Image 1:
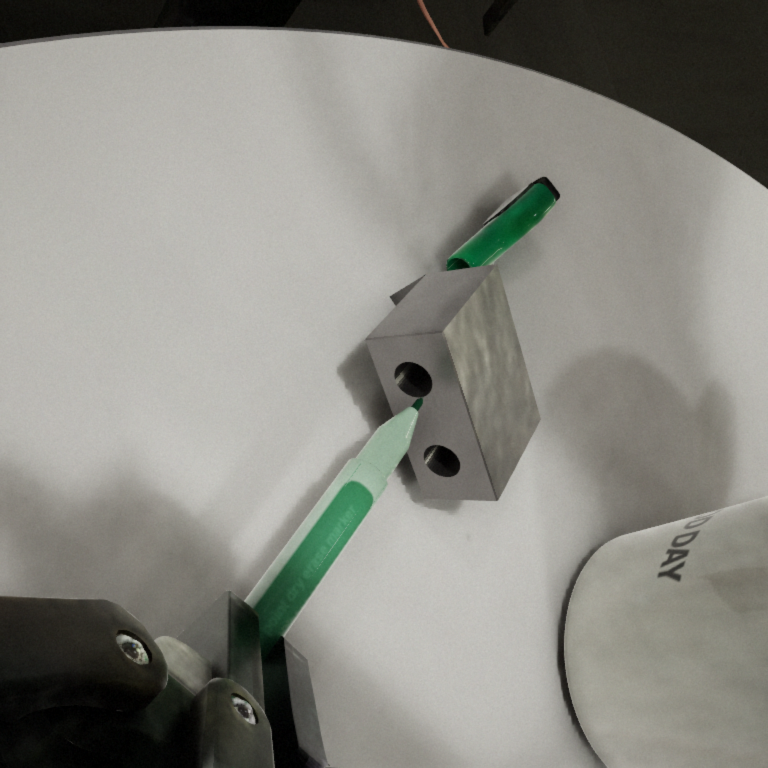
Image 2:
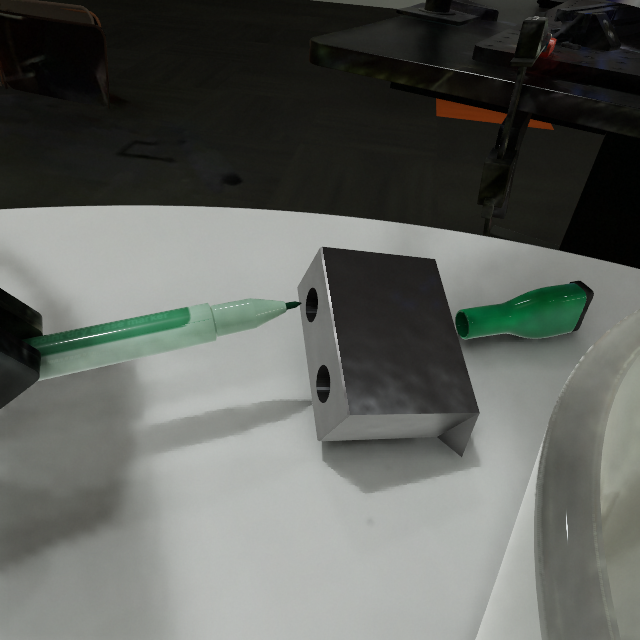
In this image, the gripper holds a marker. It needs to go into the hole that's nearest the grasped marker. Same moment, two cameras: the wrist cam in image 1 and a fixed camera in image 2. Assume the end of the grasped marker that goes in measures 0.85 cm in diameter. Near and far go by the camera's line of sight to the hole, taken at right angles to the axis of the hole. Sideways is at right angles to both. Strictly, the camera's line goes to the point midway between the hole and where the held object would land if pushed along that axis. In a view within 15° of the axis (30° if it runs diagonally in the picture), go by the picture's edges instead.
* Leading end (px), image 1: (423, 396)
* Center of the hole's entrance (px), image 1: (413, 379)
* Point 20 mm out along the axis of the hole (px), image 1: (376, 426)
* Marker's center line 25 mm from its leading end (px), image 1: (367, 474)
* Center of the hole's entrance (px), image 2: (311, 304)
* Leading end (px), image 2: (302, 302)
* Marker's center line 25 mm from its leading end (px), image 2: (211, 322)
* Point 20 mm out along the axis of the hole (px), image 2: (242, 300)
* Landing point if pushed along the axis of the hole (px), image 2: (317, 303)
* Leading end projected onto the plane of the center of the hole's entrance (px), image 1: (430, 386)
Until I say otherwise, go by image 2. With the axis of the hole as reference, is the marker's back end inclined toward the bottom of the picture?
Yes
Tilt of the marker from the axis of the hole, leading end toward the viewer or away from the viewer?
Toward
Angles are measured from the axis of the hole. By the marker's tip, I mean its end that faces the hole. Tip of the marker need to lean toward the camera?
No
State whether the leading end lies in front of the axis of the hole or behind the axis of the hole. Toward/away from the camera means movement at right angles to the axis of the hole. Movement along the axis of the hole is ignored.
In front
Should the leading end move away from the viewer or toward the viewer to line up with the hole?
Away
